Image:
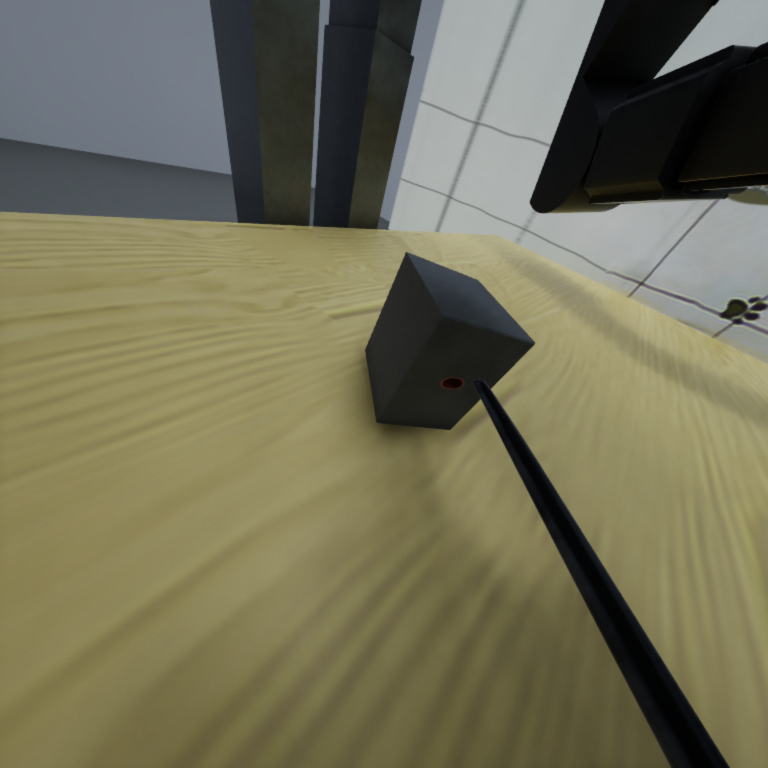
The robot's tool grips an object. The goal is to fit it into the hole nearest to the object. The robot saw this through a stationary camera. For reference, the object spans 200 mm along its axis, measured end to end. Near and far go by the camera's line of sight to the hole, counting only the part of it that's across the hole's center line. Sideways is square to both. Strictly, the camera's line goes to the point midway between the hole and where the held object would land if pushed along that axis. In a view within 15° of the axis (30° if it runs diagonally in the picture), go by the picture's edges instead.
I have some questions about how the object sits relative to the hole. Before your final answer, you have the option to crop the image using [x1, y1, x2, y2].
[370, 290, 580, 500]
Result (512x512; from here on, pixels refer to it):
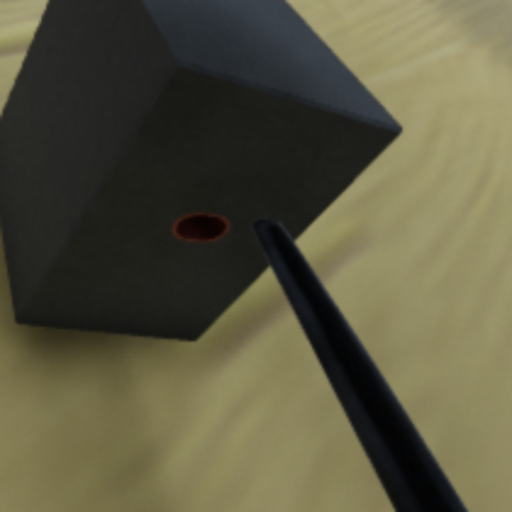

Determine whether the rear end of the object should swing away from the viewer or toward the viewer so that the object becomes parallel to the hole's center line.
away

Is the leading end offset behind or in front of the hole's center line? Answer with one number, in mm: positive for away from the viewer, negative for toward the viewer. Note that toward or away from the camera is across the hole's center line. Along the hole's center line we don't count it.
-3.4

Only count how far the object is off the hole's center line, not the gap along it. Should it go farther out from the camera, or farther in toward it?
Farther out from the camera, 3.4 mm.

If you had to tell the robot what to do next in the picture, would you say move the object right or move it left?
I'd say move it left.

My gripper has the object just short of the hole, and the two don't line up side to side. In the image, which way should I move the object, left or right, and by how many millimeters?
Left, 7.1 mm

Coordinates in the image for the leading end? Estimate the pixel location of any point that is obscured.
[264, 221]

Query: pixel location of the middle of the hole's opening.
[201, 227]

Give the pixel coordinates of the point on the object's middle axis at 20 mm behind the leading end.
[345, 364]

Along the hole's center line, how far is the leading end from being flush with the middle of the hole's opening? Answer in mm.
5.7 mm

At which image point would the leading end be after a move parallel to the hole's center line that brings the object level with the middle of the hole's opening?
[245, 188]

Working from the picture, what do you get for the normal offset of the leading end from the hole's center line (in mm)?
7.9 mm
